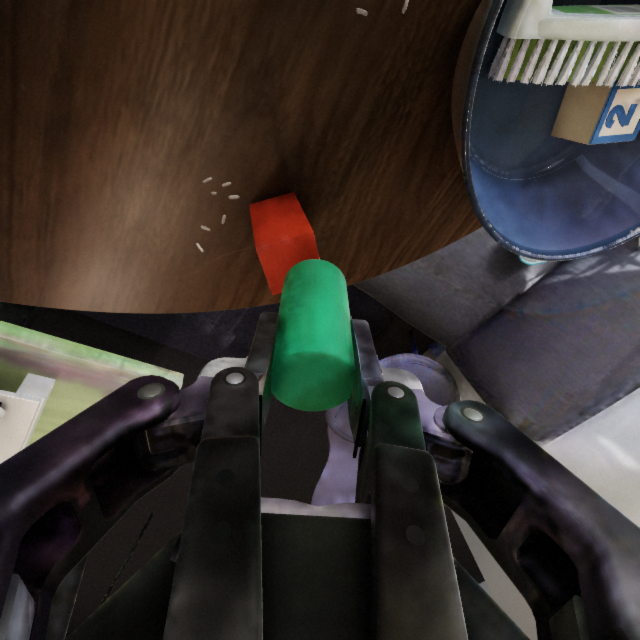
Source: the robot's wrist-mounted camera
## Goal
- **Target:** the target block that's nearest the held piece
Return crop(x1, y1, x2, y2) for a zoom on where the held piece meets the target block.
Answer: crop(160, 240, 380, 460)
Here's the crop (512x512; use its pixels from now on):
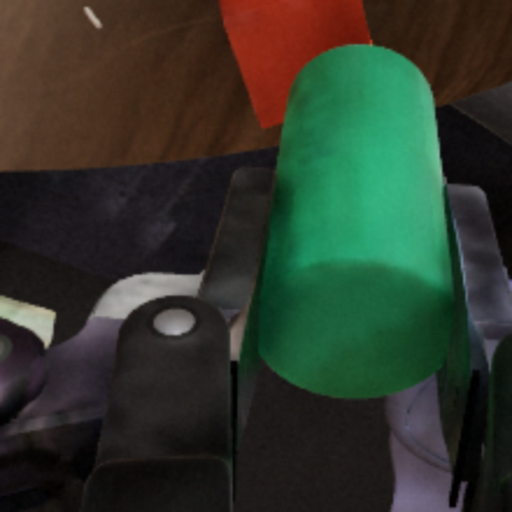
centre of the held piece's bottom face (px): (360, 107)
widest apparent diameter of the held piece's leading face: 146 px
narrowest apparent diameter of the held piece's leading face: 123 px
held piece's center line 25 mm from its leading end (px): (358, 182)
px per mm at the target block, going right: 4.7
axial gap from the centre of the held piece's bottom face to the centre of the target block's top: 1.86 cm
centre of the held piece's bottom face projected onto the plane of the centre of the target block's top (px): (343, 63)
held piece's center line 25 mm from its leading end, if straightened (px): (388, 182)
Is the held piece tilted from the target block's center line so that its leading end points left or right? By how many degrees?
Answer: 11° right
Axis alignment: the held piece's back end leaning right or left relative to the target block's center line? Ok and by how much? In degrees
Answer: 11° left
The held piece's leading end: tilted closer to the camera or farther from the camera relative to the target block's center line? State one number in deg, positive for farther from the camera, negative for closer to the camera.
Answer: 4
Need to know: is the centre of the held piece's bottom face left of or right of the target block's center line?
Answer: right
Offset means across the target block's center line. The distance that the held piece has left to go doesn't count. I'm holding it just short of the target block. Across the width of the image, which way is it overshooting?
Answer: To the right.
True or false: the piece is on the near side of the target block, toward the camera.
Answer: False
